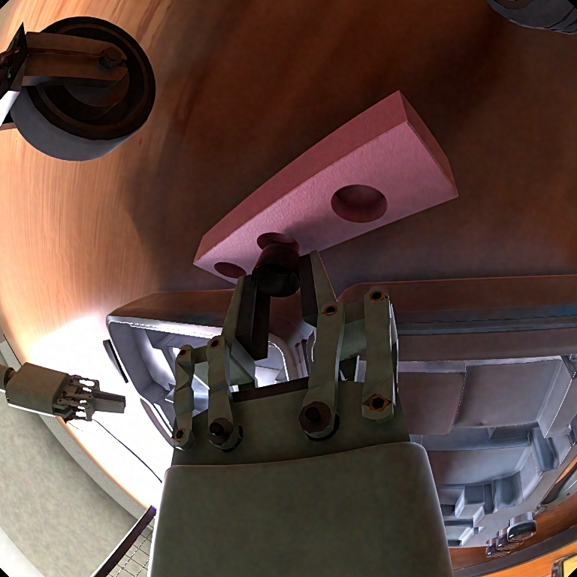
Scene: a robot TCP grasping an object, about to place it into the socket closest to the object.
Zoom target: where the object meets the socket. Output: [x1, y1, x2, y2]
[250, 210, 350, 310]
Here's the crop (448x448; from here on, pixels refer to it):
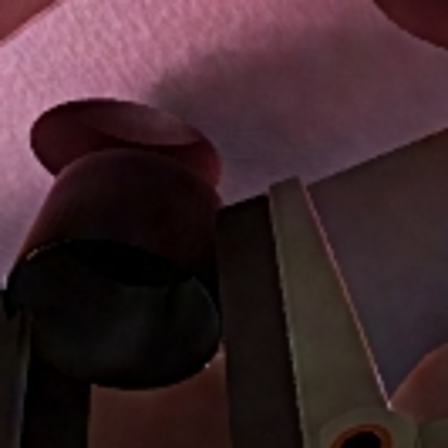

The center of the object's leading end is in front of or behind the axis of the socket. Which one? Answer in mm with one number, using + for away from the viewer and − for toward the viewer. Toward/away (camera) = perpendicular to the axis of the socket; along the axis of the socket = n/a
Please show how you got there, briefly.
Leading end at (139,214), socket at (125,156)
Gap along the axis ≈ 10.8 mm
Pushed straight in, it lands at (154,149)
Its miss has a component of 13.9 px toward the viewer
Scale that way ≈ 3.71 px/mm
Offset = 13.9 / 3.71 = 3.7 mm
Answer: -3.7

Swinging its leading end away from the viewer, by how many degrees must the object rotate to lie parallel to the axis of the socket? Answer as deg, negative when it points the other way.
-16
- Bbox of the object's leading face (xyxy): [49, 143, 231, 278]
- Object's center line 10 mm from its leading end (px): (126,265)
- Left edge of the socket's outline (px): (29,135)
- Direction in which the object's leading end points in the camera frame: [0.16, -0.75, 0.64]
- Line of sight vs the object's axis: 45 deg
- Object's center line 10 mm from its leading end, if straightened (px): (125,278)
